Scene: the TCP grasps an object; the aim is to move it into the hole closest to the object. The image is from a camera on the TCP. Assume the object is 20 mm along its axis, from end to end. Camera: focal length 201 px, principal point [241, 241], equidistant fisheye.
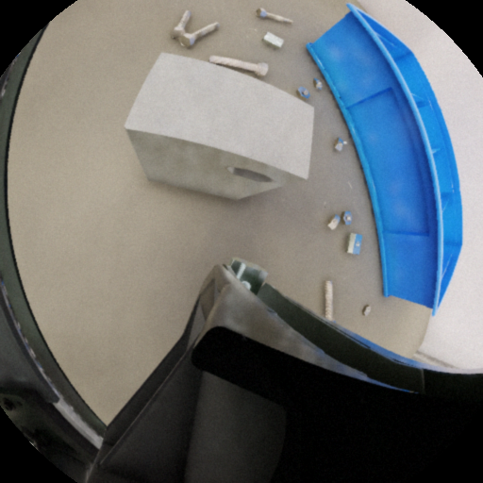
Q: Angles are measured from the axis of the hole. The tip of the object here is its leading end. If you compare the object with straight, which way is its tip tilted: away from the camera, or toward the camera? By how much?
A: Toward the camera, 5.1 degrees
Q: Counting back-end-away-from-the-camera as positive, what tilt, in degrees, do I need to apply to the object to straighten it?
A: -5.1 degrees
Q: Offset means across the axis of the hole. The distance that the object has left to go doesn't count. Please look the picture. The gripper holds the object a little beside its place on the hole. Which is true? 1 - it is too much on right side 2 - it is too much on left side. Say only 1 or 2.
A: 1
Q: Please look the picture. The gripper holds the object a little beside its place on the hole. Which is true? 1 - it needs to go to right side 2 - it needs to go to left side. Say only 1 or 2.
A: 2
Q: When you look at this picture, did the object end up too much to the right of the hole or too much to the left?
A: right
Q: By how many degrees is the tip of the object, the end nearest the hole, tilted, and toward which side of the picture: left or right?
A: 14.9° to the right
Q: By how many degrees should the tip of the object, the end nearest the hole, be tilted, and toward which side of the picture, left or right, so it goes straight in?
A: 14.9° to the left
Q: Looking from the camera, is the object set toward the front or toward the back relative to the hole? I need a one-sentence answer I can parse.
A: It is set toward the back.
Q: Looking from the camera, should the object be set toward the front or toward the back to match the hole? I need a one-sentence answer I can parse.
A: It should be set toward the front.
